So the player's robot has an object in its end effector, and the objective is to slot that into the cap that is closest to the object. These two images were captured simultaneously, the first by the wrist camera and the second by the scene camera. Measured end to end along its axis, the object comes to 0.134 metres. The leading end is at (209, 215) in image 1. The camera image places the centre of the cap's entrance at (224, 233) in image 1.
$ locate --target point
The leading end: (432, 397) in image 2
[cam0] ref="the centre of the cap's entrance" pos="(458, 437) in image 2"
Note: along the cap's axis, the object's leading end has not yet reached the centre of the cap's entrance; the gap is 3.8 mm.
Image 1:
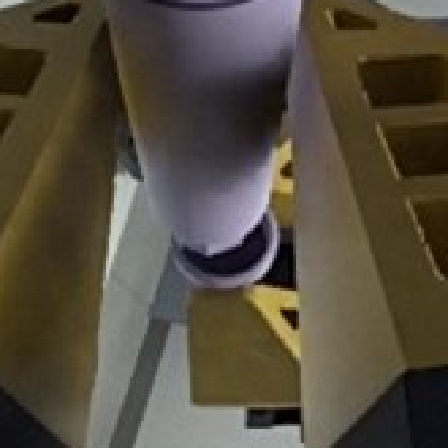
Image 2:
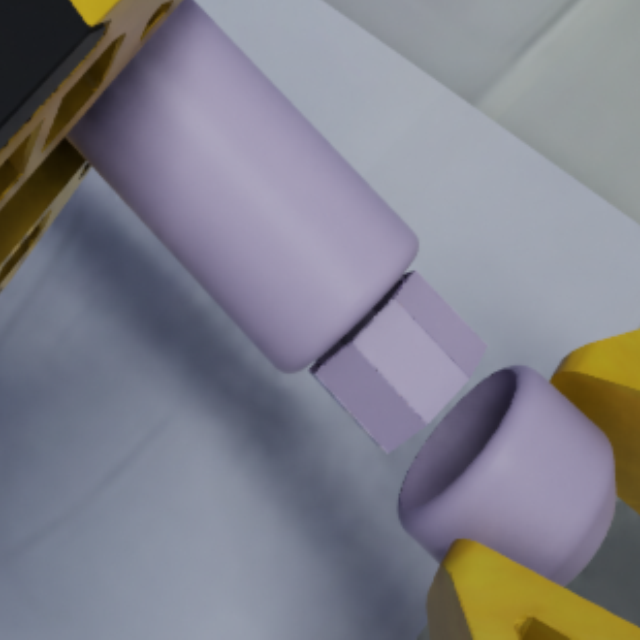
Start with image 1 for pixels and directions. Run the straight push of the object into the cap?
Not yet. Tilt the object's back end 5° toward the bottom of the picture, pivoting on its leading end. Move the object 3 mm right and 3 mm toward the bottom of the picture. Then slide it straight in.
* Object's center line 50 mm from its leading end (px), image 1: (206, 104)
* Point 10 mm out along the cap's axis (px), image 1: (224, 223)
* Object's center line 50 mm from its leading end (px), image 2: (130, 72)
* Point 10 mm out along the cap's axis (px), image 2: (388, 372)
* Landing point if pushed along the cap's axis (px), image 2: (458, 421)
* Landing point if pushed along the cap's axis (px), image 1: (209, 219)
